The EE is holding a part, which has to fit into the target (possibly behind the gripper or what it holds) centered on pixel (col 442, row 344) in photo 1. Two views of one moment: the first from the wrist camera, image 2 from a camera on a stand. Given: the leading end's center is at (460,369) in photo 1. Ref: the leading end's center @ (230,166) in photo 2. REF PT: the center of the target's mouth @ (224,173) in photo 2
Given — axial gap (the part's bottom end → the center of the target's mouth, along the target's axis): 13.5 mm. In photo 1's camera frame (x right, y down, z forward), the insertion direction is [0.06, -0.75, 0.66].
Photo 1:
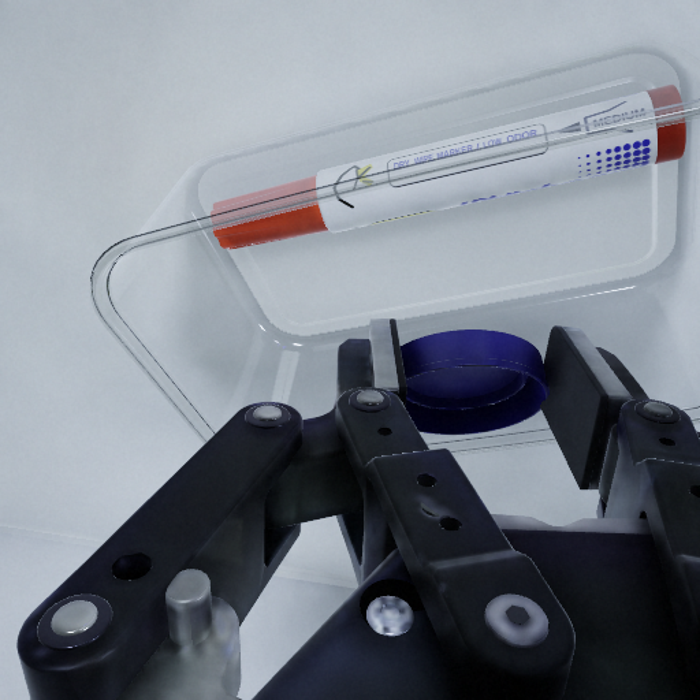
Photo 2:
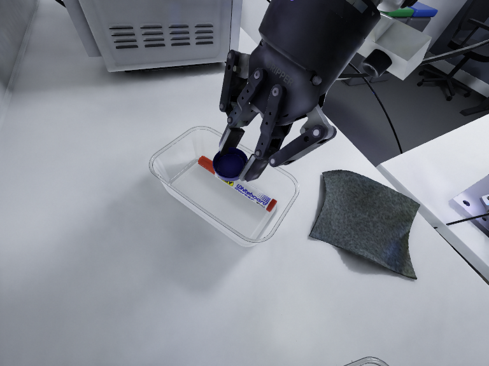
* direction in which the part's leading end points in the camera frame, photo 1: [0.00, -0.87, 0.49]
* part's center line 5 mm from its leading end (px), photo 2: (230,164)
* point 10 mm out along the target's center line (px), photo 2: (225,168)
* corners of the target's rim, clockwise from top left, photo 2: (141,163), (200,122), (303,182), (260,248)
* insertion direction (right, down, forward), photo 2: [-0.11, 0.57, 0.81]
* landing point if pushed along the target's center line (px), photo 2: (230,173)
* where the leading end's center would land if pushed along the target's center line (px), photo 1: (457,331)
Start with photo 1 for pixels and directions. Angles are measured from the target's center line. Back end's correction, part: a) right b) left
b
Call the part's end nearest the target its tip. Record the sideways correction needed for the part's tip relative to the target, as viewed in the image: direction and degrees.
Right, 2°
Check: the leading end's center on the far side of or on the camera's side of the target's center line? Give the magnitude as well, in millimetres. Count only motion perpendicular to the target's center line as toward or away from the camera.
camera's side, 5.2 mm
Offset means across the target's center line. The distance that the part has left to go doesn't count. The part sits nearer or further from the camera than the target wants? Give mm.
Nearer, 5.2 mm.
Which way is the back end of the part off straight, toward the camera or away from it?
Away from the camera, by 13°.
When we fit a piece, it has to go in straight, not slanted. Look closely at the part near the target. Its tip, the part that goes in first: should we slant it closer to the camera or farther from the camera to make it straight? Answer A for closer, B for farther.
B
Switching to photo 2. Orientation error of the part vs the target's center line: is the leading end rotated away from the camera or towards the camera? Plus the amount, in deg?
away, 10 degrees
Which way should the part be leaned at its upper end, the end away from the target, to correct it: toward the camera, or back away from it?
Back away from it
